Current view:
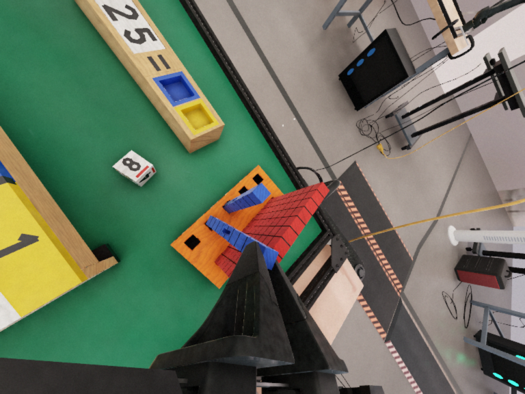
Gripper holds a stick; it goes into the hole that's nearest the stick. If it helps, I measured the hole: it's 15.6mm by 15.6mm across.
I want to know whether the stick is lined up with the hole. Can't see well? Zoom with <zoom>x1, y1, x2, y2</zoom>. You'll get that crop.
<zoom>150, 170, 250, 270</zoom>
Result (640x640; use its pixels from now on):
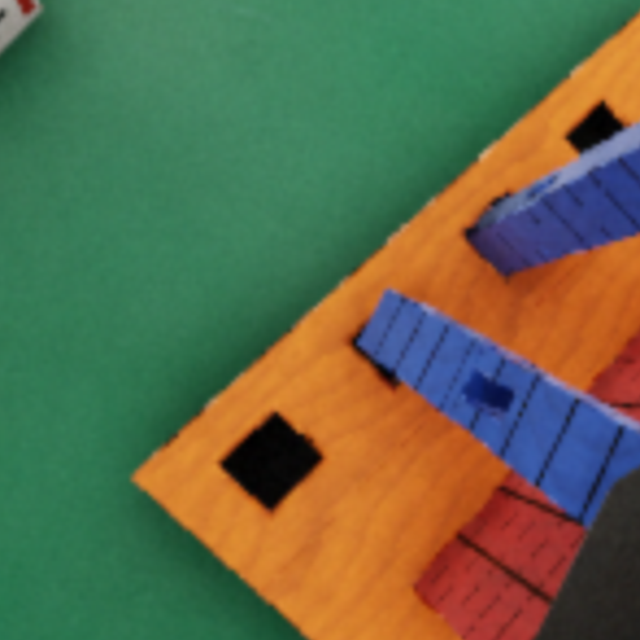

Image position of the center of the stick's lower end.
(398,327)

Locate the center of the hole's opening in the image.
(397,340)

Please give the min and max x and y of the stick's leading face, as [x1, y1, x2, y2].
[356, 287, 439, 366]

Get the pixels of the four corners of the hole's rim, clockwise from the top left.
(345,341), (399,290), (448,339), (396,391)

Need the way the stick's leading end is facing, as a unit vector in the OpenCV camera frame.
[-0.56, -0.07, 0.83]

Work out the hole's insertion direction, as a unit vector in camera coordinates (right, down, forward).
[-0.43, 0.17, 0.89]

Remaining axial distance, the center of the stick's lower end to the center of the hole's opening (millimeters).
Can't tell exactly when looking along the axis: probably 0 to 9 mm. A side view would help.

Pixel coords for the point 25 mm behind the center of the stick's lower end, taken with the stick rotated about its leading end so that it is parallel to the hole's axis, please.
(417,323)

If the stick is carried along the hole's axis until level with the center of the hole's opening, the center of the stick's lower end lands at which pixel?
(395,328)

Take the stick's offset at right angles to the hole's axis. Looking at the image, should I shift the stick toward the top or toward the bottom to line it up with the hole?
Shift it toward the bottom of the image.

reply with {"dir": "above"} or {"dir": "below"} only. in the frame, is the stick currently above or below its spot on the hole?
{"dir": "above"}

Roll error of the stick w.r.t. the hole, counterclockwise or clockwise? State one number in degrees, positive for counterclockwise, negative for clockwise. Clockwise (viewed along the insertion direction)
21.3

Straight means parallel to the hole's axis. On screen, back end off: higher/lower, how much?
Lower, 12.9°

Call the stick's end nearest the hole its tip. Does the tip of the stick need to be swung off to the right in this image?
Yes.

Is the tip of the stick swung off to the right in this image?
No.
